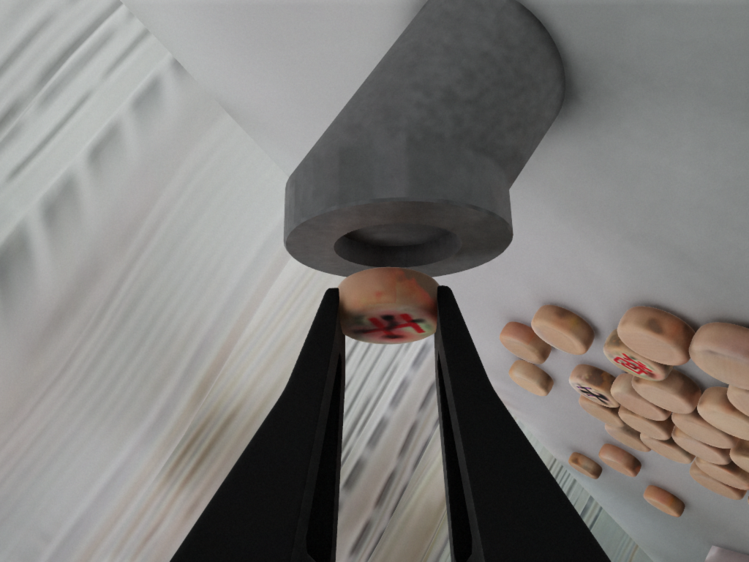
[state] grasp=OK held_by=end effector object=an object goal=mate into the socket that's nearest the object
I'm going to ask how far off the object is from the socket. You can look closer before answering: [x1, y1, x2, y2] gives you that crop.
[290, 160, 580, 450]
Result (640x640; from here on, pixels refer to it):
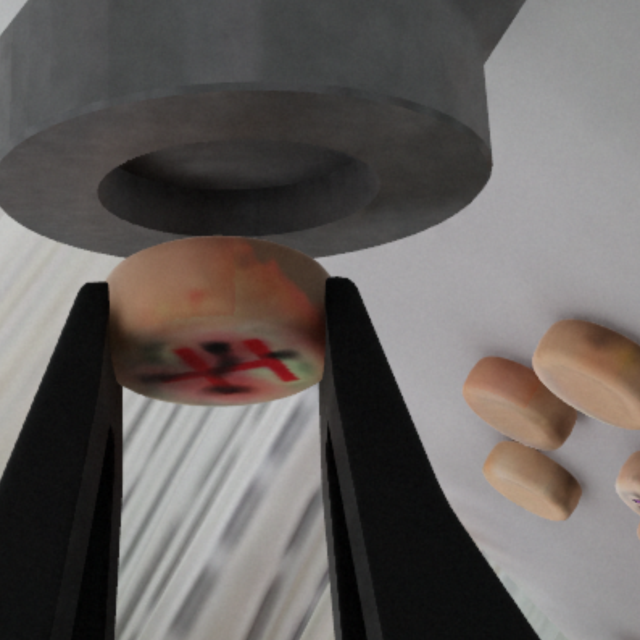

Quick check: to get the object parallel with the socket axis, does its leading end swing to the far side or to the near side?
Near side

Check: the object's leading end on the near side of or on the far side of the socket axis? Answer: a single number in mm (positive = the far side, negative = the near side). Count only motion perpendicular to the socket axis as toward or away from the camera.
6

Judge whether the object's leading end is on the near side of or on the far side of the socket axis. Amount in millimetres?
Far side, 6 mm

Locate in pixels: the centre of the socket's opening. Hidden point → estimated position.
(238, 193)

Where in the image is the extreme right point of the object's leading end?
(334, 282)

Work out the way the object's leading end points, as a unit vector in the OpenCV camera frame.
[0.00, -0.89, 0.45]

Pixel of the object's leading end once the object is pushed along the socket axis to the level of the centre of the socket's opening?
(216, 212)

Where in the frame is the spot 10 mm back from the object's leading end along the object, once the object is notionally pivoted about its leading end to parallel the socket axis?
(219, 371)

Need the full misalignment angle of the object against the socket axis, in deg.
10°
